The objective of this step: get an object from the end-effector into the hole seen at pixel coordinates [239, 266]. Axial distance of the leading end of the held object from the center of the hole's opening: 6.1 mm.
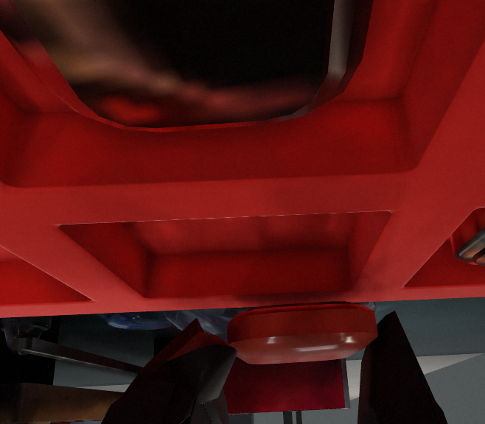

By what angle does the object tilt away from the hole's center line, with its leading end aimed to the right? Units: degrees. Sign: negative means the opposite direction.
-1
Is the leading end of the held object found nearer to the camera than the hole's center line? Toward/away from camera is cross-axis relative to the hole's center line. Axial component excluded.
No
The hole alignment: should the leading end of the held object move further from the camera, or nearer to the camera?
Nearer
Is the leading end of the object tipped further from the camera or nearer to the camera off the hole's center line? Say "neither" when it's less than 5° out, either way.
neither
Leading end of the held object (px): [297, 315]
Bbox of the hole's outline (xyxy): [55, 210, 404, 300]
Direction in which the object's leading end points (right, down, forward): [-0.06, -0.93, 0.36]
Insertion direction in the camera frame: [-0.04, -0.92, 0.38]
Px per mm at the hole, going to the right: 5.0
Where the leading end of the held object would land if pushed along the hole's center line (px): [295, 290]
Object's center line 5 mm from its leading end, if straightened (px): [298, 337]
